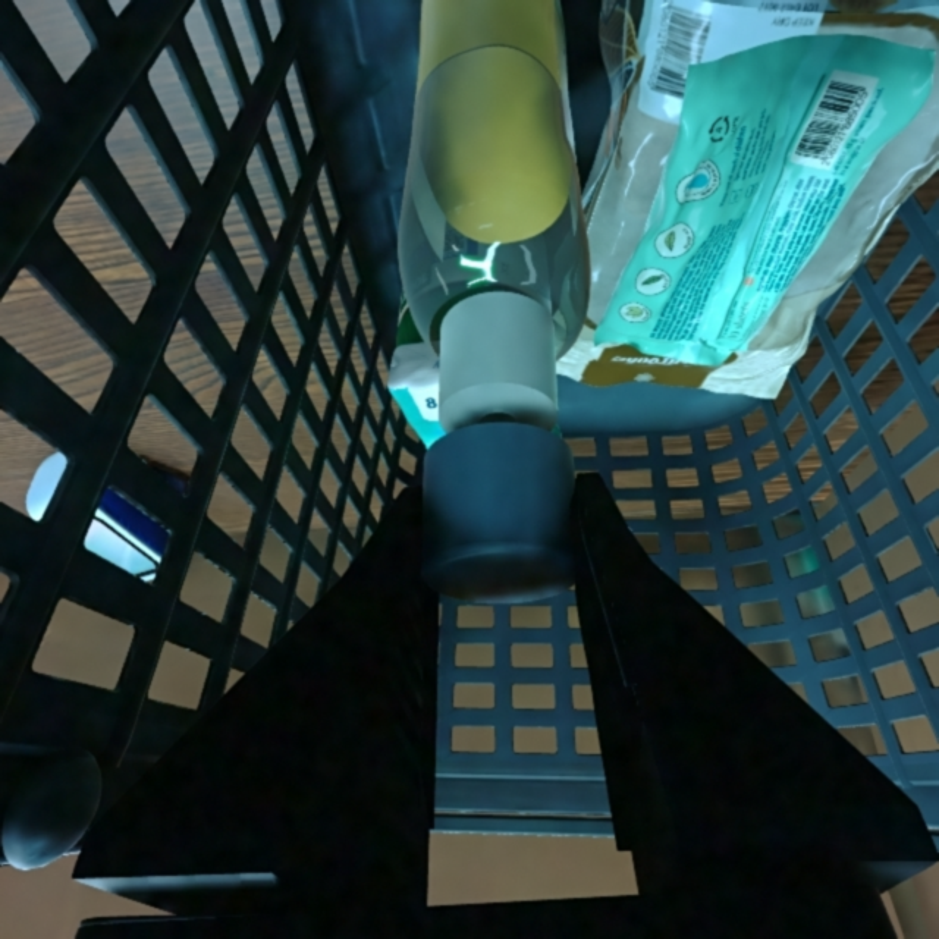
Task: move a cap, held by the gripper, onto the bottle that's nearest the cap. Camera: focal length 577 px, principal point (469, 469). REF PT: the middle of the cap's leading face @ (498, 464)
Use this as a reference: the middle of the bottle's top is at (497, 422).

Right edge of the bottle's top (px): (558, 422)
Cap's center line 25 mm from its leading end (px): (501, 575)
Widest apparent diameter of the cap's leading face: 149 px
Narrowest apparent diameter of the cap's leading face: 76 px
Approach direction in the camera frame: [0.02, -0.88, 0.48]
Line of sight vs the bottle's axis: 56.7°
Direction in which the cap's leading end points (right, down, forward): [0.00, -0.87, 0.50]
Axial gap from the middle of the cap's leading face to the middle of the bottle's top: 8.6 mm
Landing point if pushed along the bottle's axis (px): (498, 430)

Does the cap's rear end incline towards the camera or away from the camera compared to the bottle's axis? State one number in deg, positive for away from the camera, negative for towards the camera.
-1.2

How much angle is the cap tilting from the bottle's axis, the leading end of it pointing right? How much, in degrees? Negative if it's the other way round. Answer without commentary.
-1.0

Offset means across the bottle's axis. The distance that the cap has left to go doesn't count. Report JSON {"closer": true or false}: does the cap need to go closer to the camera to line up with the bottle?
{"closer": true}
